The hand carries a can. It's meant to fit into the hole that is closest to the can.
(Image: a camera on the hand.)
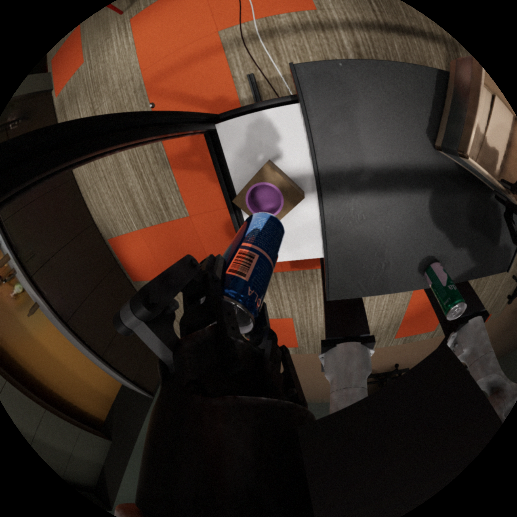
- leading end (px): (265, 228)
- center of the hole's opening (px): (264, 200)
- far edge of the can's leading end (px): (259, 241)
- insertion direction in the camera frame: [0.18, -0.58, 0.79]
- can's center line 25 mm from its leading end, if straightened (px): (262, 238)
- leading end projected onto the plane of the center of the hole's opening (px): (273, 203)

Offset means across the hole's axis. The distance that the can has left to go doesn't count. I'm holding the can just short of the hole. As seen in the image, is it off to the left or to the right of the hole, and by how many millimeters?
To the right, 15.5 mm

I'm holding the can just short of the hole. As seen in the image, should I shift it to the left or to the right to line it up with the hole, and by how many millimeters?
To the left, 15.5 mm

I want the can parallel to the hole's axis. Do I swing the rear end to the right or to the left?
right

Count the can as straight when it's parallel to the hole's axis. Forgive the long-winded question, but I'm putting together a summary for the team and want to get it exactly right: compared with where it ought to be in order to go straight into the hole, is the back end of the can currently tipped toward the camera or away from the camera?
Away

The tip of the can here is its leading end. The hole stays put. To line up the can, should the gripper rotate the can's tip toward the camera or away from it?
Rotate the tip 5.5° away from the camera.
